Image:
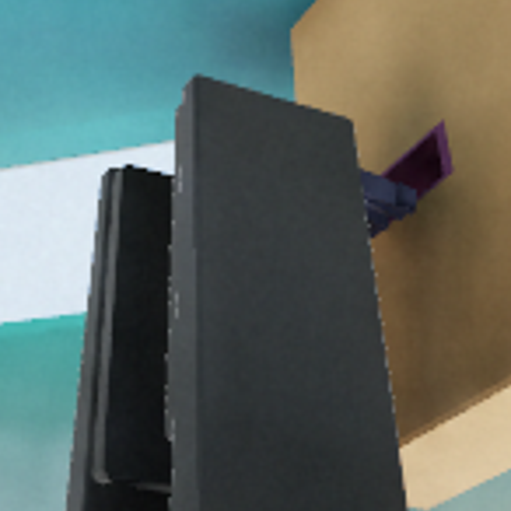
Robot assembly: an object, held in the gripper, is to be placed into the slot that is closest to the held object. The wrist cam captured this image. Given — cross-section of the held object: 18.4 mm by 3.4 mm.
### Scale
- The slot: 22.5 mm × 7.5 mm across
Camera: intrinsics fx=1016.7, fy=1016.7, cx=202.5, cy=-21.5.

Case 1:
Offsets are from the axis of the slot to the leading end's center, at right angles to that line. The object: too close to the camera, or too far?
Too close
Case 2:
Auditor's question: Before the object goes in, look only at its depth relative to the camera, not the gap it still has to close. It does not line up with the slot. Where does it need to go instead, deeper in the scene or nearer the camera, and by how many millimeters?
Deeper in the scene, 2.1 mm
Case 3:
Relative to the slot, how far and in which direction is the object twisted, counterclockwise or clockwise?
It's twisted 7° clockwise.
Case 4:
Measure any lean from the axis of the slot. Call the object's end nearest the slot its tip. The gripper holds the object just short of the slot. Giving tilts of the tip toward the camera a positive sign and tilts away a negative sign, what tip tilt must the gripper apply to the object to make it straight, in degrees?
-3°
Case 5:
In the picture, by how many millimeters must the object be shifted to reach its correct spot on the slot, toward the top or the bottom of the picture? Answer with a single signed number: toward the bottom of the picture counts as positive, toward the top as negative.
-5.3 mm
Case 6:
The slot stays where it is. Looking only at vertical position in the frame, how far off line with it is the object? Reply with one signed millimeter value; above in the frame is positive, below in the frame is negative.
-5.3 mm
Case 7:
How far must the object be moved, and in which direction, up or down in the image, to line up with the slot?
5.3 mm up
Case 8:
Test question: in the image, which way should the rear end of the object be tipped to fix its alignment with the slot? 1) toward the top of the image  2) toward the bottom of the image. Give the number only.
2
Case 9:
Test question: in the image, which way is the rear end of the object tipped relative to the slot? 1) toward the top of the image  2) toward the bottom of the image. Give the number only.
1
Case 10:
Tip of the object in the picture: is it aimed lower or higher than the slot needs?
lower
